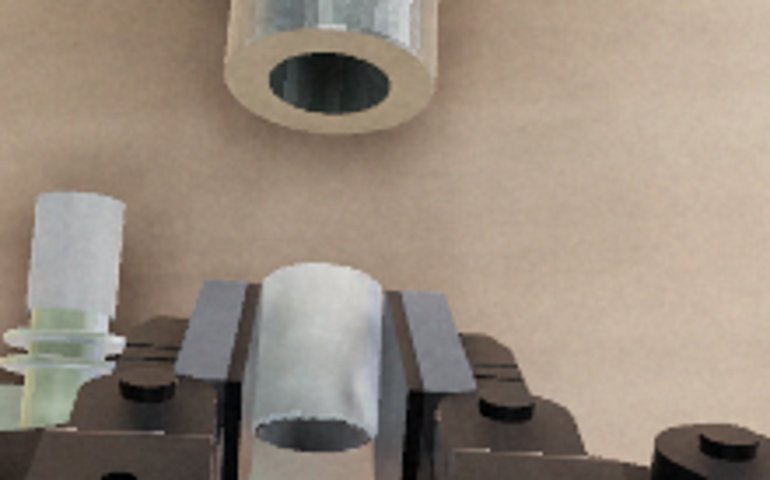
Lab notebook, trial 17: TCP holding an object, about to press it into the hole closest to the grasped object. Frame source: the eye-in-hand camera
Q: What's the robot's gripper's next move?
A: Move the object 0.8 mm to the left and 2.0 mm nearer to the camera. Then slide it straight in.
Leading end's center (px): (321, 285)
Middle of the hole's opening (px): (329, 84)
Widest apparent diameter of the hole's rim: 123 px
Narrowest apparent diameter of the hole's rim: 62 px
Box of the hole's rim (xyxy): [267, 52, 390, 114]
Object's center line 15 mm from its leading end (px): (315, 405)
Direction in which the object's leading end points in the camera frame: [0.05, -0.89, 0.45]
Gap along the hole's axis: 26.6 mm
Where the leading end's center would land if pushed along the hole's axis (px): (335, 92)
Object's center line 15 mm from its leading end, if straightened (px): (313, 406)
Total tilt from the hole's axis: 1.2 degrees
